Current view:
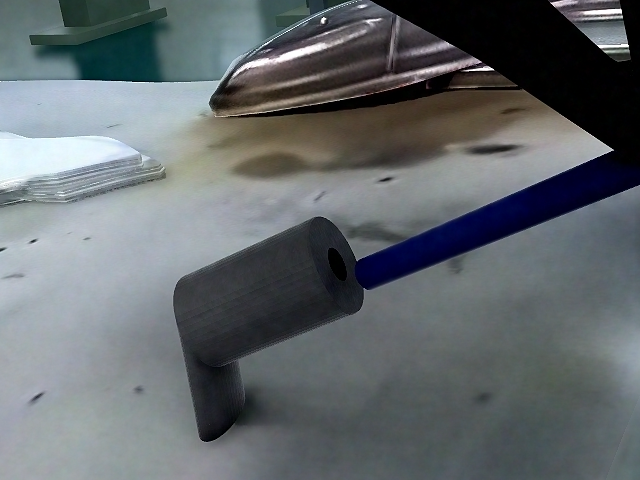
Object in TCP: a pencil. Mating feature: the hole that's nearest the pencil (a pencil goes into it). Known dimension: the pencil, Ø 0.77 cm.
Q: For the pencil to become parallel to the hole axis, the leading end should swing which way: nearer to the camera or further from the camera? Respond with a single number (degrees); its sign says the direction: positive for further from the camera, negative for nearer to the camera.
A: -19
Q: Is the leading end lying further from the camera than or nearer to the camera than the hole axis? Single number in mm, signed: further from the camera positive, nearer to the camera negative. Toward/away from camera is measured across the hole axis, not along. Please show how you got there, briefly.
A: Leading end at [360, 276], hole at [337, 264]
Gap along the axis ≈ 5.0 mm
Pushed straight in, it lands at [342, 284]
Its miss has a component of 3.2 px nearer to the camera
Scale that way ≈ 1.67 px/mm
Offset = 3.2 / 1.67 = 1.9 mm
=> -1.9
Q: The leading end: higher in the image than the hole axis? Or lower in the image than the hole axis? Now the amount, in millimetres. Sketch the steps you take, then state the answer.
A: Leading end at [360, 276], hole at [337, 264]
Gap along the axis ≈ 5.0 mm
Pushed straight in, it lands at [342, 284]
Its miss has a component of 20.5 px toward the bottom of the picture
Scale that way ≈ 4.25 px/mm
Offset = 20.5 / 4.25 = 4.8 mm
=> 4.8 mm lower
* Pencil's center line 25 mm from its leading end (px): [442, 243]
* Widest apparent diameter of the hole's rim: 35 px
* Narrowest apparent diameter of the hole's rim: 14 px
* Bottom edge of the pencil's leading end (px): [366, 290]
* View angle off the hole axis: 67 degrees
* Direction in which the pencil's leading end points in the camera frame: [-0.67, 0.32, 0.67]
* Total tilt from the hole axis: 19 degrees
